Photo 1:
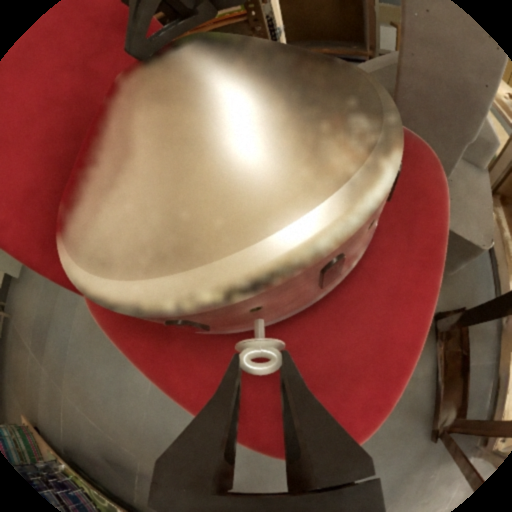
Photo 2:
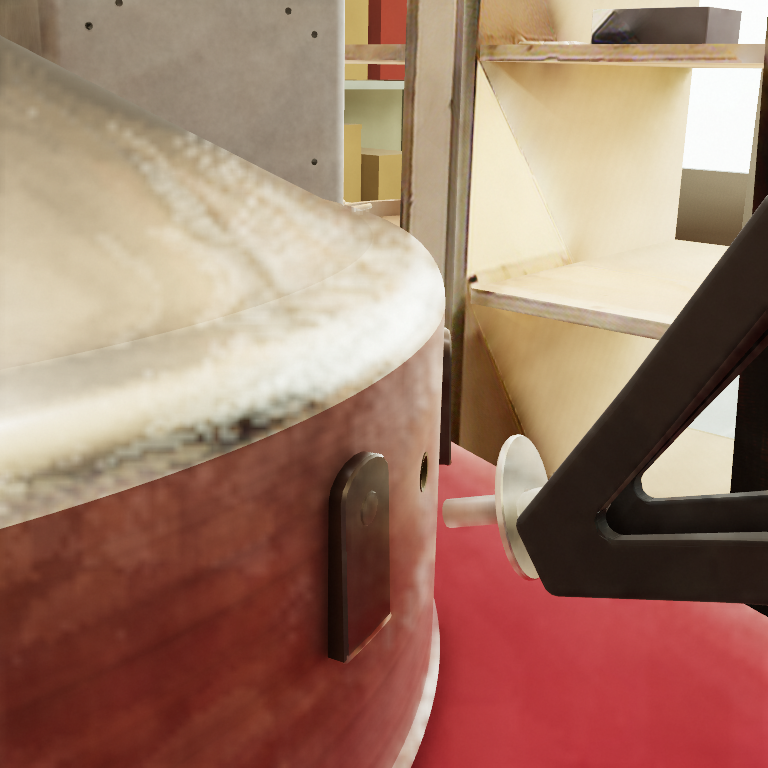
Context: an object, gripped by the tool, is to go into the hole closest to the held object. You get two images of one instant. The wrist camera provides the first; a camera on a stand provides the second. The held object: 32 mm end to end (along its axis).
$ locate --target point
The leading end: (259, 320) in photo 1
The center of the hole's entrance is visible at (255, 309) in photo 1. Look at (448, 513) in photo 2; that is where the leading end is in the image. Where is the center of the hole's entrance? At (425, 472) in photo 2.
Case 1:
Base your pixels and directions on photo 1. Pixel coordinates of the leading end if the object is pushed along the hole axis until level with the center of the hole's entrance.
(256, 312)
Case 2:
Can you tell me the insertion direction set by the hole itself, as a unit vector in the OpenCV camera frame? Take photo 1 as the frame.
[-0.30, -0.85, 0.44]
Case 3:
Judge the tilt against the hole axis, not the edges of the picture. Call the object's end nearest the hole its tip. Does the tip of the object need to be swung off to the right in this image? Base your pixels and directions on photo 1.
No.
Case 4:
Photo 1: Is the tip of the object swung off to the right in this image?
Yes.
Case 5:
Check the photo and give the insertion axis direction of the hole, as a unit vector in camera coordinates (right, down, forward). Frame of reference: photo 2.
[-0.98, -0.08, 0.20]
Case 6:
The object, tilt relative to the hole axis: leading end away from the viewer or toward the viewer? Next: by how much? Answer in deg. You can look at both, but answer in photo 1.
15 degrees away
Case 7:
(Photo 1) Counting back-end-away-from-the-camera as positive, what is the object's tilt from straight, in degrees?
-15 degrees
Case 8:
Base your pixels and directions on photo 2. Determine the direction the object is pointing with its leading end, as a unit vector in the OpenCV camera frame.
[-0.88, 0.14, 0.45]
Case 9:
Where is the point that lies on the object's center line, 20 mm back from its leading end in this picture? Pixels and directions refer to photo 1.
(260, 354)
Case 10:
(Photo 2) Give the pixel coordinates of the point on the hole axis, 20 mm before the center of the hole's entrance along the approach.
(528, 482)
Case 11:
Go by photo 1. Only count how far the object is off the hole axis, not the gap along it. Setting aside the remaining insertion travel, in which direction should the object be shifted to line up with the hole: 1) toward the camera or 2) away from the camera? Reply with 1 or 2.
1
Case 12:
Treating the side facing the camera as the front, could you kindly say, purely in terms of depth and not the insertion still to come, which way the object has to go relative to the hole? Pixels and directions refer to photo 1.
Toward the front
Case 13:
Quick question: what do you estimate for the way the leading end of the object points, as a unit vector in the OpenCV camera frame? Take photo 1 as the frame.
[-0.03, -0.76, 0.65]
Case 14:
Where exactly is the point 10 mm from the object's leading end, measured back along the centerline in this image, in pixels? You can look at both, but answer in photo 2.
(496, 509)
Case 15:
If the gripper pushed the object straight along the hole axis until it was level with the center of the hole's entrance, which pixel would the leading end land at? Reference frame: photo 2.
(422, 510)
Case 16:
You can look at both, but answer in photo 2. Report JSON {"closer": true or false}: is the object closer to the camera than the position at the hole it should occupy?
{"closer": false}
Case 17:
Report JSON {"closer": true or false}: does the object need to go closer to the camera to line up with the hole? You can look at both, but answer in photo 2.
{"closer": true}
